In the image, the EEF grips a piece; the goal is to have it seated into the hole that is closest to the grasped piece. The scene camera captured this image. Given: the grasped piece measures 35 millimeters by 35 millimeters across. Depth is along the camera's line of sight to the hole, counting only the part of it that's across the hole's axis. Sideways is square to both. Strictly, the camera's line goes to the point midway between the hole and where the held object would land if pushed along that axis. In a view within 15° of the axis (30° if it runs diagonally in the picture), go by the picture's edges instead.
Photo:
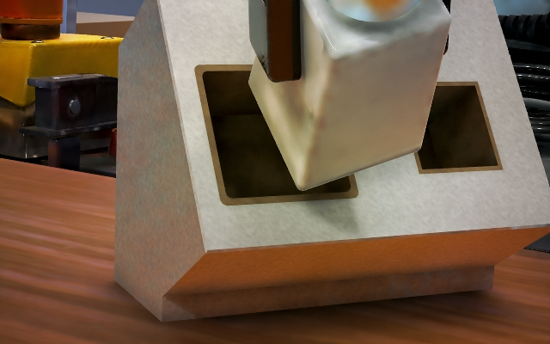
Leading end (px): (333,116)
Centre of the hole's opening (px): (277,131)
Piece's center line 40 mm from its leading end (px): (355,30)
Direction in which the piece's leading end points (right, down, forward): [-0.08, 0.45, 0.89]
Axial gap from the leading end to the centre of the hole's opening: 10.5 mm
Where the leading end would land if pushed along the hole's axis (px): (317,132)

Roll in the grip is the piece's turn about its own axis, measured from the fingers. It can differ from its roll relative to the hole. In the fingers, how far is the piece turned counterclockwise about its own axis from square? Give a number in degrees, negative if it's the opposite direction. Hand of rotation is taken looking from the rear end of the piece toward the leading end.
+9.2

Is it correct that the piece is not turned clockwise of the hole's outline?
Yes

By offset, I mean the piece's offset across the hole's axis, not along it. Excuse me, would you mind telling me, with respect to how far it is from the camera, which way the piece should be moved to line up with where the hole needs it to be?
Nearer the camera

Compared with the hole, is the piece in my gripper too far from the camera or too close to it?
It's too far from the camera.

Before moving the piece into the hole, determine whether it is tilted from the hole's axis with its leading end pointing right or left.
Right

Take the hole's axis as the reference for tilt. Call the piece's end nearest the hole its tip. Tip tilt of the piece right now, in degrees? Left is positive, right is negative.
-15.0°
